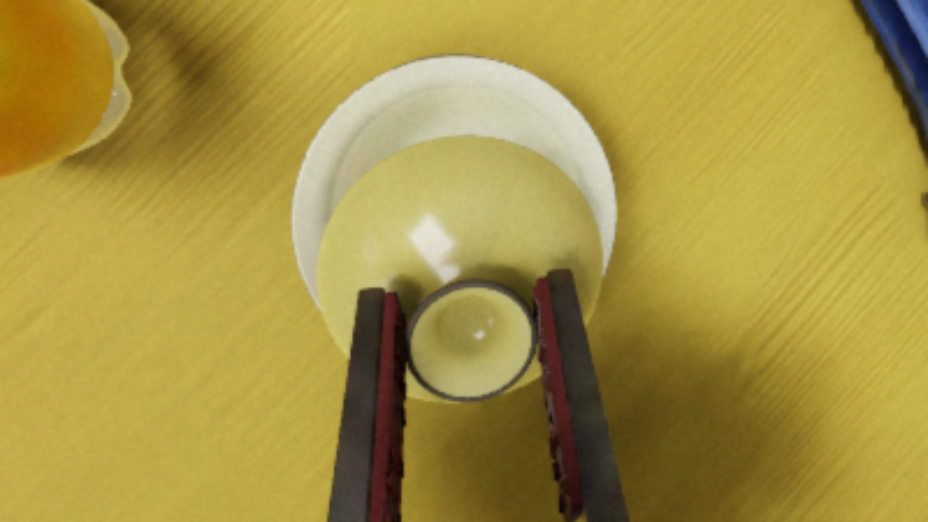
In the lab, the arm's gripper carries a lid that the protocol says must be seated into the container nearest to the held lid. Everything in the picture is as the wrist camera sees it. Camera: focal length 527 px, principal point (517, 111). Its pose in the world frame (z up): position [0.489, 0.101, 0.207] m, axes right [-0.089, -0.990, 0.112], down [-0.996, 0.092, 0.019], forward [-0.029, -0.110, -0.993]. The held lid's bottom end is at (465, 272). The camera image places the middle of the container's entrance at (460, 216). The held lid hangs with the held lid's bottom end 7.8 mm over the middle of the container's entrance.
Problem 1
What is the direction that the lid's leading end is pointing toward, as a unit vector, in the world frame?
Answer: [0.16, 0.02, -0.99]

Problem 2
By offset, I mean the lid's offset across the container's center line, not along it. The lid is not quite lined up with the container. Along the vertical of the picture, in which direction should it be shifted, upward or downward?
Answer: Upward

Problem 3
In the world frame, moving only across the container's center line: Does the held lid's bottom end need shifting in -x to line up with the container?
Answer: no

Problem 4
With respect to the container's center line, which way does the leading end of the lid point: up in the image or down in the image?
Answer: up

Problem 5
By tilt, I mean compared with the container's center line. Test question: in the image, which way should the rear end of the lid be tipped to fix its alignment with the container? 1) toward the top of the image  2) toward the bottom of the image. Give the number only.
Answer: 1

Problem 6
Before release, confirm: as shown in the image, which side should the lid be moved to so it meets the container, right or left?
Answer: Left

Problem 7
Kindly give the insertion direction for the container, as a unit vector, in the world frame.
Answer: [0.00, 0.00, -1.00]

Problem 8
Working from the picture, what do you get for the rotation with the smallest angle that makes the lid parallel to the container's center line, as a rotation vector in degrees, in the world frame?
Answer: [-1, 9, 0]
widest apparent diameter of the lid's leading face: 286 px
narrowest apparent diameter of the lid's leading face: 260 px
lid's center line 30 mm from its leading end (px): (471, 340)
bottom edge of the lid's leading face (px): (464, 398)
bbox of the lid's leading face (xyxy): [318, 135, 601, 398]
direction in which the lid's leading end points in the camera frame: [-0.14, -0.17, 0.97]
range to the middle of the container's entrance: 15.0 cm
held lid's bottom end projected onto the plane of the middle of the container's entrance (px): (464, 263)
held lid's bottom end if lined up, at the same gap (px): (460, 223)
